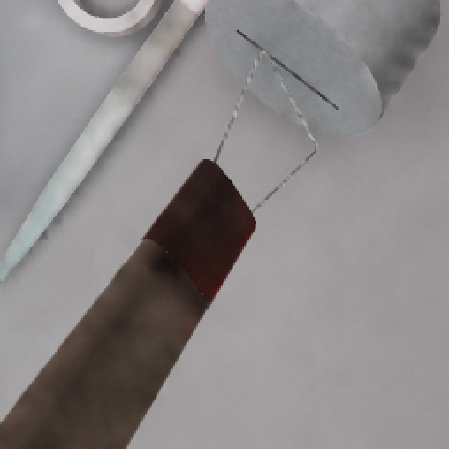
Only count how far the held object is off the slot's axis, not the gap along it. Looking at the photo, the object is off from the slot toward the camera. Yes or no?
No

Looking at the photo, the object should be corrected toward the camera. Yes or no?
Yes

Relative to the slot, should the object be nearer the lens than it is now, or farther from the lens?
Nearer

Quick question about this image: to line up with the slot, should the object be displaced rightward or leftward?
It should be displaced leftward.

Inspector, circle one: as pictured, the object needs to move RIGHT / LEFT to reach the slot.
Left

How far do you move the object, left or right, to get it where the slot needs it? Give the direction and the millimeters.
7.1 mm left

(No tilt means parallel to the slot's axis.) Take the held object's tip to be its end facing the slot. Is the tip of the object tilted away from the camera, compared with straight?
Yes

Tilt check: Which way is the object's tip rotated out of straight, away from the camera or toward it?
The tip is rotated 23° away from the camera.

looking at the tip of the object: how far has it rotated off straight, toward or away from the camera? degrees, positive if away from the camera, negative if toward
+23°

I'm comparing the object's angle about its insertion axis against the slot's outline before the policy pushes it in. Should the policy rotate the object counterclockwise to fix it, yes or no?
Yes.

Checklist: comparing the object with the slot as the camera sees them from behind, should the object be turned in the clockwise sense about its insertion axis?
No

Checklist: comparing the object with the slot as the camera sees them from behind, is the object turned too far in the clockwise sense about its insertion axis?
Yes
